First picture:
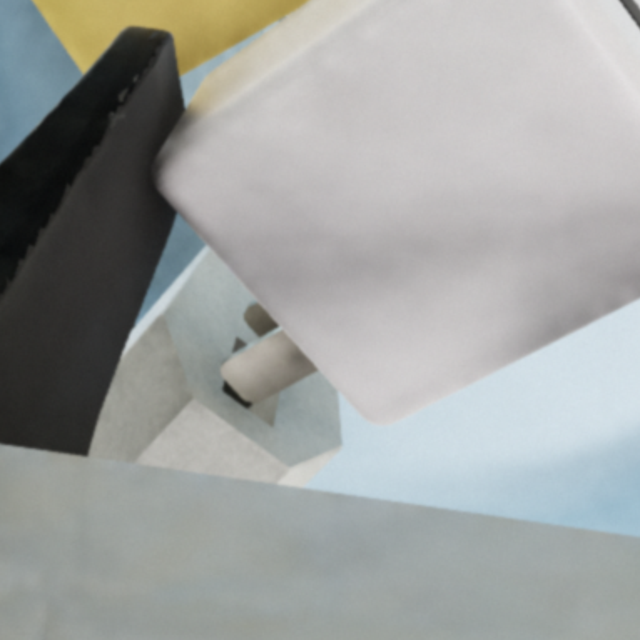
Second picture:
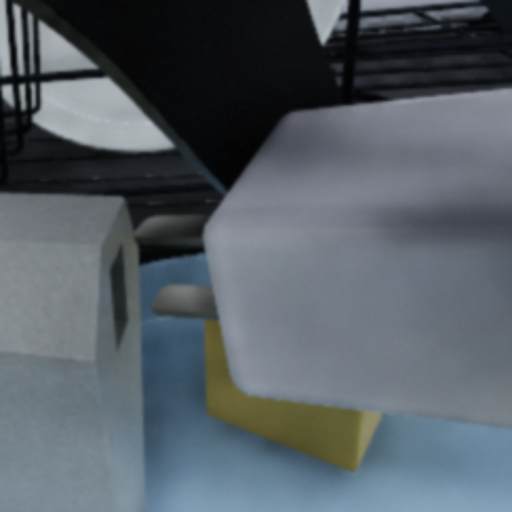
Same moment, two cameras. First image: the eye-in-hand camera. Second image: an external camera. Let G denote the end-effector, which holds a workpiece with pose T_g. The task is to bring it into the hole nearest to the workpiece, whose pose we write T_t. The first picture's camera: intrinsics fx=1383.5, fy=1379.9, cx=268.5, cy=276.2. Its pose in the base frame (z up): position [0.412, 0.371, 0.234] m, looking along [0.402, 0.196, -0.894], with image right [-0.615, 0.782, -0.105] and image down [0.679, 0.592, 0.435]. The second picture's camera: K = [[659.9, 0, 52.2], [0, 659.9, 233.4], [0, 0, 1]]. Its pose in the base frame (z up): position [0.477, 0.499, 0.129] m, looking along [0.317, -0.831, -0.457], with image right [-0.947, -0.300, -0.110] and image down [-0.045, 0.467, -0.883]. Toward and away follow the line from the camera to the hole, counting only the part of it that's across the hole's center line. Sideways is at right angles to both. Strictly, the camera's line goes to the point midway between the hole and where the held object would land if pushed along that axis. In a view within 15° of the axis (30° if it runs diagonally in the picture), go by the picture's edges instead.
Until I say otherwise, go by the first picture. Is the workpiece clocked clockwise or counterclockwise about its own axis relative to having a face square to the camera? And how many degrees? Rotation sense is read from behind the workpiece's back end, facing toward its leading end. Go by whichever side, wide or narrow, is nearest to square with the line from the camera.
Counterclockwise, 23°
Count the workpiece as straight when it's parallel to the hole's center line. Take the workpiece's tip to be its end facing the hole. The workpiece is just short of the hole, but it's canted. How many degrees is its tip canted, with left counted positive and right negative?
+14°
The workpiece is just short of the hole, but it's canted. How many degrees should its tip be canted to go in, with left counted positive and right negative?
-14°
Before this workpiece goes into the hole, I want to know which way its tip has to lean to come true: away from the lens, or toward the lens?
Toward the lens
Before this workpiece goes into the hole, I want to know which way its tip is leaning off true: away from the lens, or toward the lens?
Away from the lens
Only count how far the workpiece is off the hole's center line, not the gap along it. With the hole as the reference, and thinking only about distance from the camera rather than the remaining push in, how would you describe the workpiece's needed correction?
Further from the camera
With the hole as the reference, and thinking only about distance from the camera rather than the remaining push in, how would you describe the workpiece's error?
Closer to the camera than the target
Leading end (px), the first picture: [244, 357]
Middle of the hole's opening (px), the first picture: [254, 380]
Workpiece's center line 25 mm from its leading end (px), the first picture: [393, 271]
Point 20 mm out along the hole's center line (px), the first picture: [347, 281]
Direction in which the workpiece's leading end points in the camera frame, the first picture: [-0.74, 0.45, 0.50]
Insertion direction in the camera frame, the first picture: [-0.61, 0.68, 0.40]
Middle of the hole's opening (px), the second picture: [119, 297]
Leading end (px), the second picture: [148, 265]
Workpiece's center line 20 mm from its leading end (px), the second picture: [277, 268]
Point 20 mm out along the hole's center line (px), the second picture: [252, 307]
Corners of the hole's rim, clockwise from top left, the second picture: [122, 242], [127, 321], [116, 353], [109, 270]
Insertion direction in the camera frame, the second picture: [-0.95, -0.05, 0.32]
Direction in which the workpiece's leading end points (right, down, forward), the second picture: [-0.83, 0.01, 0.56]
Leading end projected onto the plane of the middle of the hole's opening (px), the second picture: [123, 264]
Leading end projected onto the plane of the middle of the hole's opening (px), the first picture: [226, 376]
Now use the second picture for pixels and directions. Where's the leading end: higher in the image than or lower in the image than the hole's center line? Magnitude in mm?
Higher, 5.3 mm
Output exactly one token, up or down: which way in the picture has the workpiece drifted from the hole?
up
